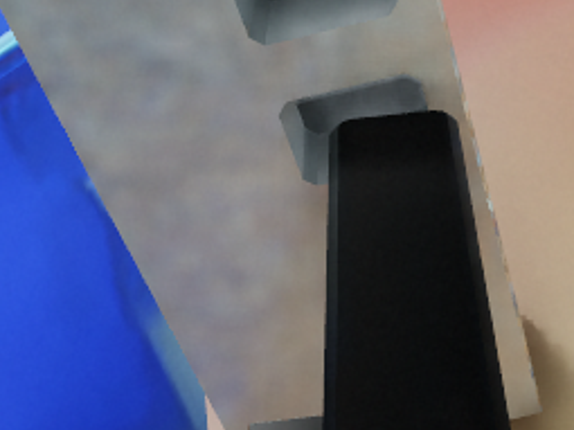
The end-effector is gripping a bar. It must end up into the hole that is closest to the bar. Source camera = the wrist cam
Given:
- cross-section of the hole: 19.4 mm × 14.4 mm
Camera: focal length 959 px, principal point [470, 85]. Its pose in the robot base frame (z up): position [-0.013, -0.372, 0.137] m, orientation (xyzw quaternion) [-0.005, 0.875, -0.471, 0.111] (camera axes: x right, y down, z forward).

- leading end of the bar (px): [396, 143]
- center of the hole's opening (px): [360, 131]
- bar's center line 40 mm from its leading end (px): [415, 394]
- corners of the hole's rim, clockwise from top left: [274, 105], [417, 70], [441, 156], [306, 188]
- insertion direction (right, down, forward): [-0.12, -0.52, 0.85]
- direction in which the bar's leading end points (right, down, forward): [-0.11, -0.54, 0.84]
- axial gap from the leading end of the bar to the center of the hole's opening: 6.7 mm
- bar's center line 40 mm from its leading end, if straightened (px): [420, 387]
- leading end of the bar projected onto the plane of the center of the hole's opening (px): [393, 115]
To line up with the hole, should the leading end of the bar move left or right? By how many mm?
left, 4.6 mm
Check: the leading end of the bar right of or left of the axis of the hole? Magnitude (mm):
right, 4.6 mm
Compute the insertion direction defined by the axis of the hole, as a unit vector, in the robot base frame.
[0.24, -0.97, 0.00]
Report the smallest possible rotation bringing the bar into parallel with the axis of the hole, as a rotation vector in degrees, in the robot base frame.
[1, 0, 1]
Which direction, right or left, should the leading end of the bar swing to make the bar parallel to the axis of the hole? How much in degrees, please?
left, 1°
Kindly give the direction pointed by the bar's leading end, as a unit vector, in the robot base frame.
[0.22, -0.97, 0.02]
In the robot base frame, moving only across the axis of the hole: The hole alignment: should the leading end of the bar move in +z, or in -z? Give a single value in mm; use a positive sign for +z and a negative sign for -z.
-1.3
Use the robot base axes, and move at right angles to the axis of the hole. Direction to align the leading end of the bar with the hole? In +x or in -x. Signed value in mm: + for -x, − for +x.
-4.7
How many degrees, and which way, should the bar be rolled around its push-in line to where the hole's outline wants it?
9° counterclockwise.
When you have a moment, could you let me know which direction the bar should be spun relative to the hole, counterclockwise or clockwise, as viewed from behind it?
Counterclockwise
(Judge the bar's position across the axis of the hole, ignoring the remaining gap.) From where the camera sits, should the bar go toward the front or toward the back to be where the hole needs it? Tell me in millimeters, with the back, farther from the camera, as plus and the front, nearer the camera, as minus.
+2.1 mm
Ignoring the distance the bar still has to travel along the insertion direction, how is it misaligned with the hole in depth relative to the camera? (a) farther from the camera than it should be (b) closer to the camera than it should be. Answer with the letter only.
b
